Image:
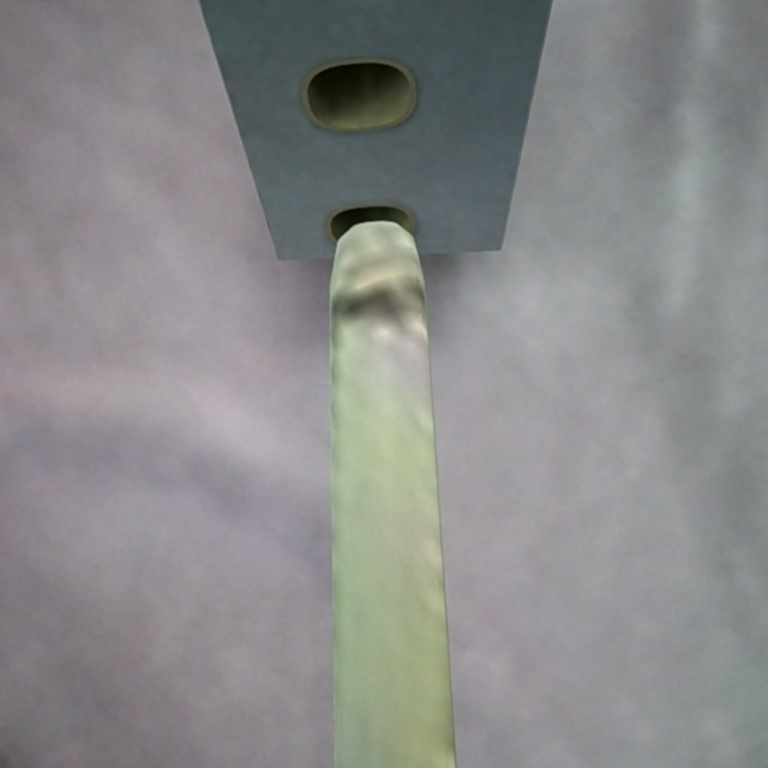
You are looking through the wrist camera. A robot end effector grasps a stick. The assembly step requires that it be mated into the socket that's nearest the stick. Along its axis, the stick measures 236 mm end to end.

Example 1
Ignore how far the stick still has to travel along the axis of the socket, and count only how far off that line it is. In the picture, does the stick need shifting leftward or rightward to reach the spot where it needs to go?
It needs shifting leftward.
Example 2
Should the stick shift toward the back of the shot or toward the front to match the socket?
Toward the back
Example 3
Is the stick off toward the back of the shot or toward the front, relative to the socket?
Toward the front
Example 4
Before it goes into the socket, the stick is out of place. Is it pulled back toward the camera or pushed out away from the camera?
Pulled back
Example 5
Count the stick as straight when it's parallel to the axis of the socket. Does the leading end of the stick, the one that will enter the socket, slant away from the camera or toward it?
toward
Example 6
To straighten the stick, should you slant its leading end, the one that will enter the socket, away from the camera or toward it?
away
